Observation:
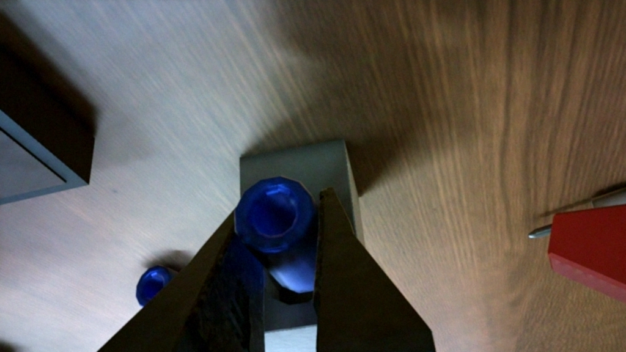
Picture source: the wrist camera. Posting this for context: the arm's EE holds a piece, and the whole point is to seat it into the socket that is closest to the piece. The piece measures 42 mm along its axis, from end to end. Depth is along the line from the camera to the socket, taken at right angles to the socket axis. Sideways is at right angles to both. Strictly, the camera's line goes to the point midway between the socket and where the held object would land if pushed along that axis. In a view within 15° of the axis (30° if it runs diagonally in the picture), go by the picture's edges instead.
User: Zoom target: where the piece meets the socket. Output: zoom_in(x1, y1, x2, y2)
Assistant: zoom_in(210, 130, 390, 310)
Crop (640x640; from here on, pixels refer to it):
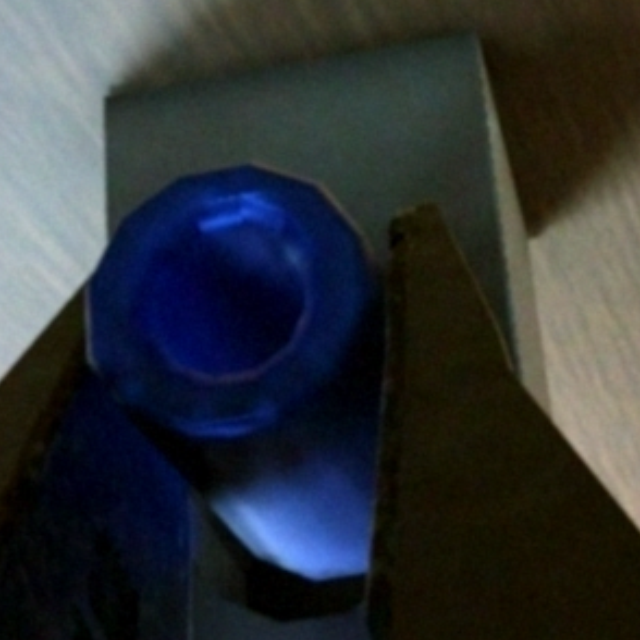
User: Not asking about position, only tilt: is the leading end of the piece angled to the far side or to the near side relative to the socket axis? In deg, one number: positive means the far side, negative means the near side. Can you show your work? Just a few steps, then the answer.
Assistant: Leading end at [340, 461]
30 mm back along its center line: [260, 348]
If it were straight, that would be at [267, 315]
The difference has a component of 24.8 px to the near side
At about 11.03 px/mm, that's 24.8 / 11.03 = 2.2 mm
Its back end leans asin(2.2 / 30) = 4° that way, so its leading end points to the far side
Answer: +4
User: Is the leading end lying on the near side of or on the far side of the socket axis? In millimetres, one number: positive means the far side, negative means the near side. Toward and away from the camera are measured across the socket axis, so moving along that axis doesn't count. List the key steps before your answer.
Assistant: Leading end at [340, 461], socket at [305, 499]
Gap along the axis ≈ 3.5 mm
Pushed straight in, it lands at [347, 476]
Its miss has a component of 0.7 px to the far side
Scale that way ≈ 9.88 px/mm
Offset = 0.7 / 9.88 = 0.1 mm
Answer: +0.1
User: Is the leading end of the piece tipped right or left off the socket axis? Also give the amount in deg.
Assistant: 3° right
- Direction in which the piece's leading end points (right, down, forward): [0.20, 0.42, 0.88]
